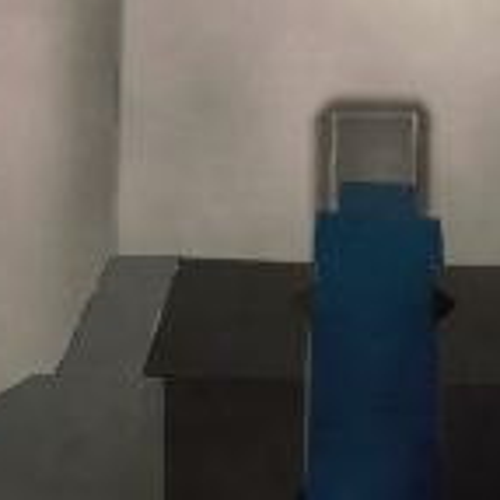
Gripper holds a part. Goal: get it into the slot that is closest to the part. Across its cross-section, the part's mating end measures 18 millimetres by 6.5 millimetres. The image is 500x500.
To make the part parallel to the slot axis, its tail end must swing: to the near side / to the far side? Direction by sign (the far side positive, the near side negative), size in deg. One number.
-7
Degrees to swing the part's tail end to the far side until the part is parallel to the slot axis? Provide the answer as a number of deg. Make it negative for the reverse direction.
-7
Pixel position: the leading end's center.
(377, 284)
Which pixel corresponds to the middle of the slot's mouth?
(373, 216)
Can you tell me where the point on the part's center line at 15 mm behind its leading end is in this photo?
(377, 394)
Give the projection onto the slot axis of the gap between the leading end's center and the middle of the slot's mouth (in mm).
16.7
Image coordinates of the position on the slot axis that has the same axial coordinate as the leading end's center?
(375, 283)
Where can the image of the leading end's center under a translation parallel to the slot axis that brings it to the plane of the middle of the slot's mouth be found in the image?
(375, 217)
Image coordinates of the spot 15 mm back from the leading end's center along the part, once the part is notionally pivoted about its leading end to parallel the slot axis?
(380, 368)
